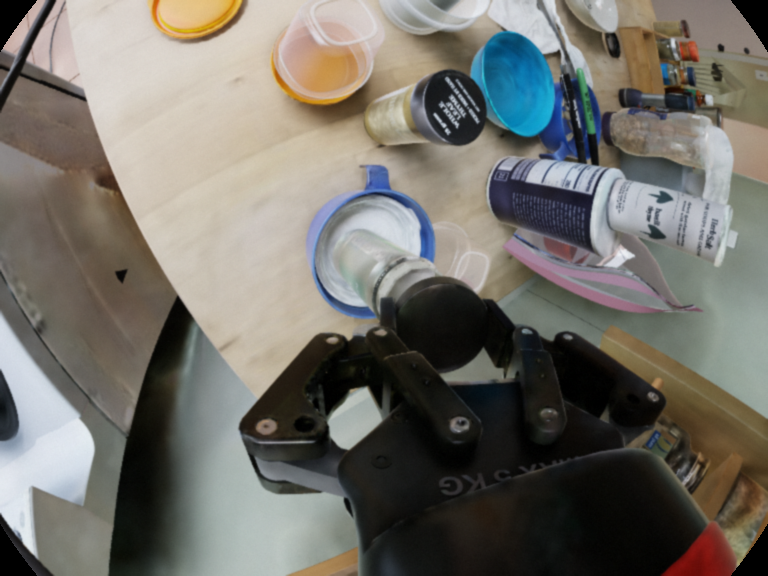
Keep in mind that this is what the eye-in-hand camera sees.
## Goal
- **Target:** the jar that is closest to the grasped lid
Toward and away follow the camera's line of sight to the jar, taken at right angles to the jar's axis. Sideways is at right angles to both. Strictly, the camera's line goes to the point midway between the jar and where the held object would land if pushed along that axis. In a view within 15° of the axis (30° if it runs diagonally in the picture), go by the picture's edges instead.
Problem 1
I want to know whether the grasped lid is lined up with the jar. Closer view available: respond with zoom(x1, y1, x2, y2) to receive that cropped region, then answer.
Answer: zoom(360, 240, 520, 400)
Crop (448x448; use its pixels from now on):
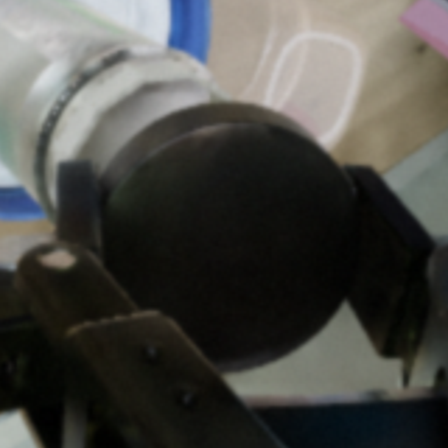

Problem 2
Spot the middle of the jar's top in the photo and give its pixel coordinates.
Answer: [159, 170]

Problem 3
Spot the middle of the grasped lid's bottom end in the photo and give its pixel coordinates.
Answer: [218, 229]

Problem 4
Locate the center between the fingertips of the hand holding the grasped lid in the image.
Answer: [210, 201]

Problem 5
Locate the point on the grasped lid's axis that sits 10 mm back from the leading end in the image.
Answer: [229, 252]

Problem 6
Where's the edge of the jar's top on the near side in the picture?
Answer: [91, 116]

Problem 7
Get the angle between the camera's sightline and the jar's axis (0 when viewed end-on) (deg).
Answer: 40 deg

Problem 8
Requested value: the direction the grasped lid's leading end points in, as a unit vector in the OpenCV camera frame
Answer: [-0.03, -0.31, 0.95]

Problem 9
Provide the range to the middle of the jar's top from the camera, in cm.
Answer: 18.3 cm

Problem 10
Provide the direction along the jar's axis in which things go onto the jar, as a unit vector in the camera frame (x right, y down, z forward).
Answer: [-0.42, -0.36, 0.83]

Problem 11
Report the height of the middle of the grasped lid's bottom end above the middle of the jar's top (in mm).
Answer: 25 mm

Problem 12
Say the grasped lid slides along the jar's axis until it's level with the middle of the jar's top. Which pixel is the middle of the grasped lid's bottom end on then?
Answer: [152, 177]

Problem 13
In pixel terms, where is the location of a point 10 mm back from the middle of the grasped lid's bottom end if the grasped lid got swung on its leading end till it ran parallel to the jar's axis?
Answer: [249, 253]

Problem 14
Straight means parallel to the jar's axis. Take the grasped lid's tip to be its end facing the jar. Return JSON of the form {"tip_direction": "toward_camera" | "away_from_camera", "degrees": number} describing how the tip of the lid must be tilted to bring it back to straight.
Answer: {"tip_direction": "toward_camera", "degrees": 21}
